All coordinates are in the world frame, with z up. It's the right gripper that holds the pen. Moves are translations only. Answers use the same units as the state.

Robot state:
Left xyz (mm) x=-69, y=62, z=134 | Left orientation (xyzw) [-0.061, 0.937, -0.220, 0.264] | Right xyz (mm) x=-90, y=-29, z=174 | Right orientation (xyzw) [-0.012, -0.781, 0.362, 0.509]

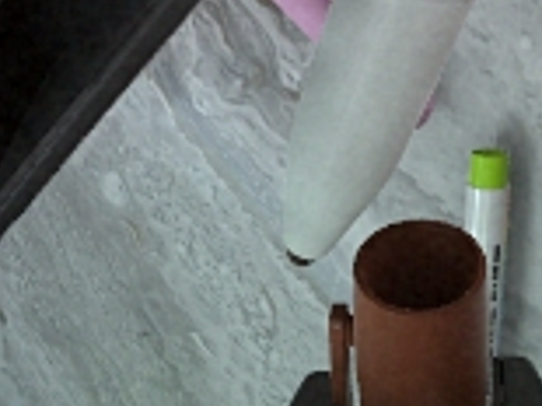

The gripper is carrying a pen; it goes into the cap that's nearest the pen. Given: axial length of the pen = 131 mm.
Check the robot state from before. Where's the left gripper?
x=-69, y=62, z=134
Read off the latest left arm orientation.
[-0.061, 0.937, -0.220, 0.264]
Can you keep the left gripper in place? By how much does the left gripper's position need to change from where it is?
x=0, y=0, z=0
